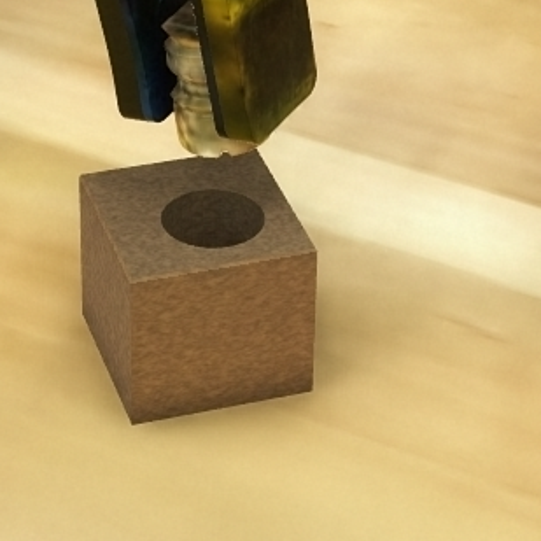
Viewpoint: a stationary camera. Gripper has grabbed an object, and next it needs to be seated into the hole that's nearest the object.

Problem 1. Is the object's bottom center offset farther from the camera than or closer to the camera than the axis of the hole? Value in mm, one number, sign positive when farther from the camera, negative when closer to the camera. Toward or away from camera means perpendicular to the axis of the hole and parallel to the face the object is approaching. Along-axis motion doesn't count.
4.6
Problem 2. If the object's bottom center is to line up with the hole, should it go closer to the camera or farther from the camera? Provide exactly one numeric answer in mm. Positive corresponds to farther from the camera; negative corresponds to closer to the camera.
-4.6
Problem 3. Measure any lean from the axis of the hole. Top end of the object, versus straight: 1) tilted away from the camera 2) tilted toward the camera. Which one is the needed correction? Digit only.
2
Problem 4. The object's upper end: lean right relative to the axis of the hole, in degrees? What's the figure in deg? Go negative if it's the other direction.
-9
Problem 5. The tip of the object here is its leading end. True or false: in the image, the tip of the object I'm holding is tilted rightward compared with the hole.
True
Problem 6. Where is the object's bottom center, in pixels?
(227,138)
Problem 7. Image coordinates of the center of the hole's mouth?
(213,218)
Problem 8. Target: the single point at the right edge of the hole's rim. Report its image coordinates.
(265,218)
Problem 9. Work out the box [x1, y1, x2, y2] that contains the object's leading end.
[180, 114, 274, 162]
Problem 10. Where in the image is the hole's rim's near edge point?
(212,248)
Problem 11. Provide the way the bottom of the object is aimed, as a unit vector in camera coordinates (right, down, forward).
[0.12, 0.86, 0.50]
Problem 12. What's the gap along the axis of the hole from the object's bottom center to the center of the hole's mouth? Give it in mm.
12.4 mm
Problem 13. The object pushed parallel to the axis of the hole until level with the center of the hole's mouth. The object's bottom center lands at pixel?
(226,202)
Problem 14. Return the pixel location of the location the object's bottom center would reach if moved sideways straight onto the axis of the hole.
(213,153)
